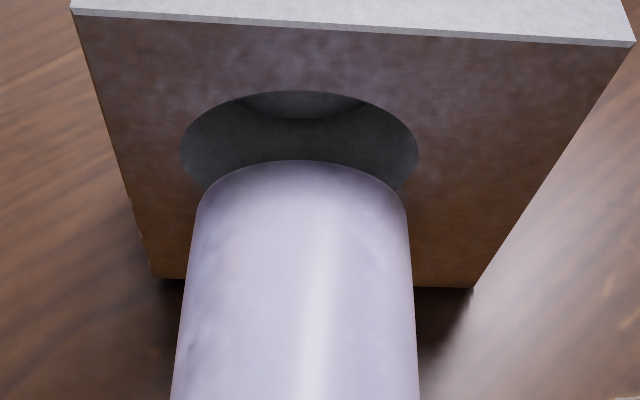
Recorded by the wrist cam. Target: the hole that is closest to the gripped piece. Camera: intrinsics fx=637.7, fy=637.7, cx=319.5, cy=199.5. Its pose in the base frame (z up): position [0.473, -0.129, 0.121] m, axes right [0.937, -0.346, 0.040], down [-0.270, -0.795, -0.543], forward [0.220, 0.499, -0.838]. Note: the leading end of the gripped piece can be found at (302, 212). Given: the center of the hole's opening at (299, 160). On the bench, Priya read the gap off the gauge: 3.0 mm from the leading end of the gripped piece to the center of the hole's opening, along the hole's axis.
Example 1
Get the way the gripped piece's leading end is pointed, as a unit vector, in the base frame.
[0.36, 0.93, -0.05]
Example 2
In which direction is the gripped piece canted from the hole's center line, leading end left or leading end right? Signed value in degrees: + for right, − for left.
1
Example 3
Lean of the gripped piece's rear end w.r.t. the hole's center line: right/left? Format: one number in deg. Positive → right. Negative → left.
-1
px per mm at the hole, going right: 6.3
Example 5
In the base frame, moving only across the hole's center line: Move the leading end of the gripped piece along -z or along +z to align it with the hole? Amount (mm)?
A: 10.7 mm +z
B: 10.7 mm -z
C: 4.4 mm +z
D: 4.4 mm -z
A
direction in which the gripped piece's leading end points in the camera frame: [0.01, -0.81, 0.59]
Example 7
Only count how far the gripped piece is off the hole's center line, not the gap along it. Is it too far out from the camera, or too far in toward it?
Too far out from the camera, 10.7 mm.
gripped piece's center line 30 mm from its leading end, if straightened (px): (300, 388)
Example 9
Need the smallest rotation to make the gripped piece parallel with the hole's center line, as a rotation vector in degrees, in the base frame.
[3, -1, 1]
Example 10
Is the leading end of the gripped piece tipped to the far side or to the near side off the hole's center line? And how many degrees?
far side, 3°
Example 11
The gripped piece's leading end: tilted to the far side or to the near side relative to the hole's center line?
far side
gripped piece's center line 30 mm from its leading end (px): (296, 385)
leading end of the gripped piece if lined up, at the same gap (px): (299, 176)
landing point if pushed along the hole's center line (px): (302, 197)
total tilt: 3°
